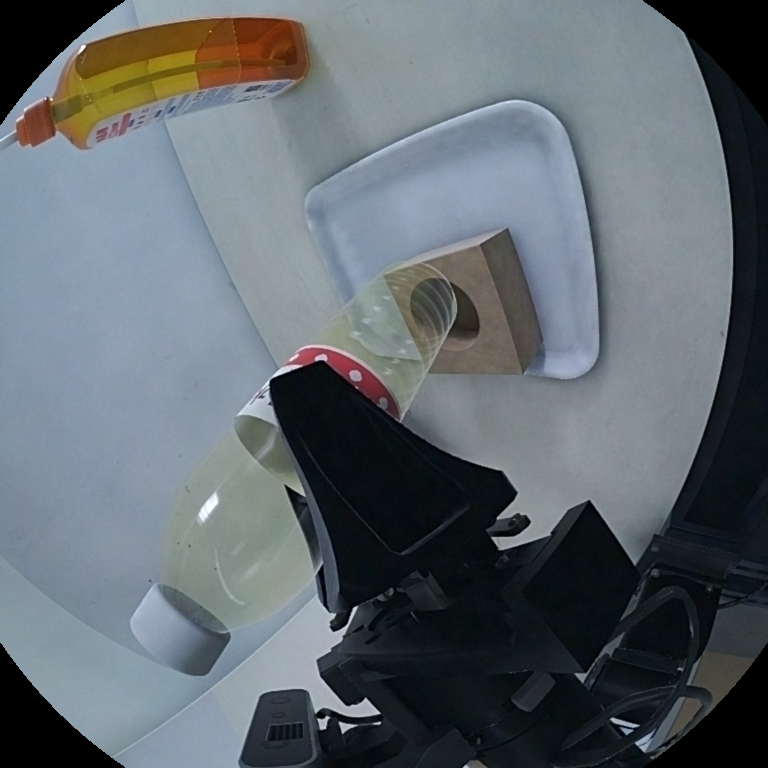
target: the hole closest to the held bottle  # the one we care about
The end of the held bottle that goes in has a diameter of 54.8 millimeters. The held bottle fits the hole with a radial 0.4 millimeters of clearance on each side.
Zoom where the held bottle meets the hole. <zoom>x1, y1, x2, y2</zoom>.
<zoom>190, 110, 630, 550</zoom>
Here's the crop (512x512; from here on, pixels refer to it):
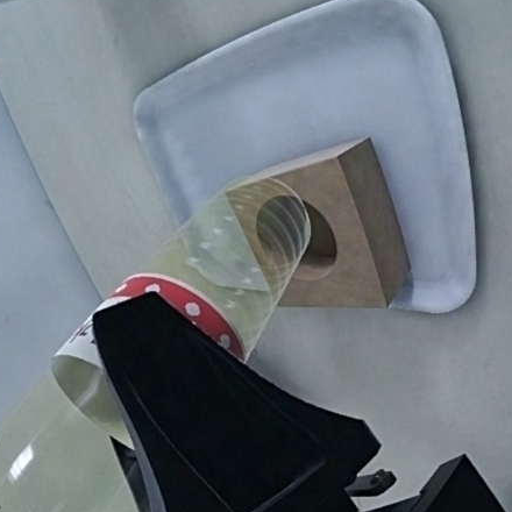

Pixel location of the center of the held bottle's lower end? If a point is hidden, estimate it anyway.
(267, 213)

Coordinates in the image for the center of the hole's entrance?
(294, 239)

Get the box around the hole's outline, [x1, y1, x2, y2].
[256, 195, 336, 280]

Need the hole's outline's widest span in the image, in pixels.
95 px

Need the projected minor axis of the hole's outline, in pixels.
68 px

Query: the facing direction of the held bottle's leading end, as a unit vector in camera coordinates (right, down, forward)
[0.42, -0.65, 0.63]

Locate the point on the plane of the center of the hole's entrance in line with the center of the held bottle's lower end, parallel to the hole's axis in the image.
(277, 206)

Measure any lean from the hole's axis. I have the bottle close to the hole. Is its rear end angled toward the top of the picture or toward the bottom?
Bottom

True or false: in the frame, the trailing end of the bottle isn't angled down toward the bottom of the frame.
False

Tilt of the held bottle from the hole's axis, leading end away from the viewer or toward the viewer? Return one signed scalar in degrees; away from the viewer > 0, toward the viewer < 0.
10.5

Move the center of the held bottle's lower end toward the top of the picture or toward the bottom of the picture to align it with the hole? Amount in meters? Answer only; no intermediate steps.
down, 0.021 m
